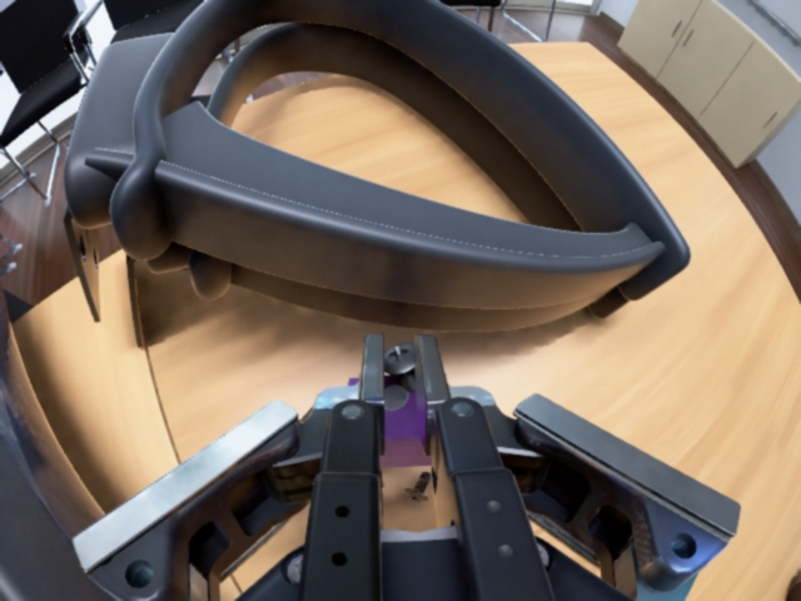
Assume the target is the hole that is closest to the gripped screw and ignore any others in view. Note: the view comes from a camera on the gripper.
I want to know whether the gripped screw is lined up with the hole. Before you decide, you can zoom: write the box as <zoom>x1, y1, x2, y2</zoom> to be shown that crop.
<zoom>350, 300, 480, 430</zoom>
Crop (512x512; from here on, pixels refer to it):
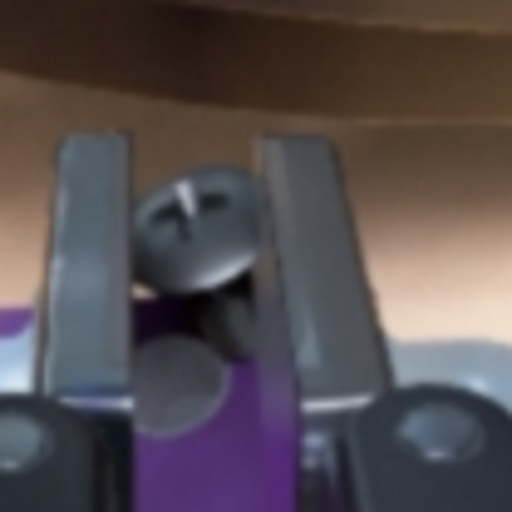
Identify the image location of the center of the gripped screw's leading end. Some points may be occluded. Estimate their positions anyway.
(243,342)
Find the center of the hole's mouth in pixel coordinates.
(170,383)
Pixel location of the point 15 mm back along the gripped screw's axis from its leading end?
(199,235)
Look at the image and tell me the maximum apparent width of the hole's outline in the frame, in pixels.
112 px
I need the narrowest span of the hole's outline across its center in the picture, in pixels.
91 px
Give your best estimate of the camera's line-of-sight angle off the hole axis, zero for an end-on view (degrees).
35 degrees
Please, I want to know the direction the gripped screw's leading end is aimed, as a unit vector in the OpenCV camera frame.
[0.28, 0.78, 0.57]
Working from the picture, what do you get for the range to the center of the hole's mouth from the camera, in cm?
13.8 cm
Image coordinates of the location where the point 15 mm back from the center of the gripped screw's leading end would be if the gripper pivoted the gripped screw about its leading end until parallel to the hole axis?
(207,247)
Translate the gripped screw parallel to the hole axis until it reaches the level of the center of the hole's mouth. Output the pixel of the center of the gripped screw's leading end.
(247,354)
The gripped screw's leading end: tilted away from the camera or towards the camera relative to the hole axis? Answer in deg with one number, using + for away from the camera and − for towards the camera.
-7
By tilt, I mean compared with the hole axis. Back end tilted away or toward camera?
away
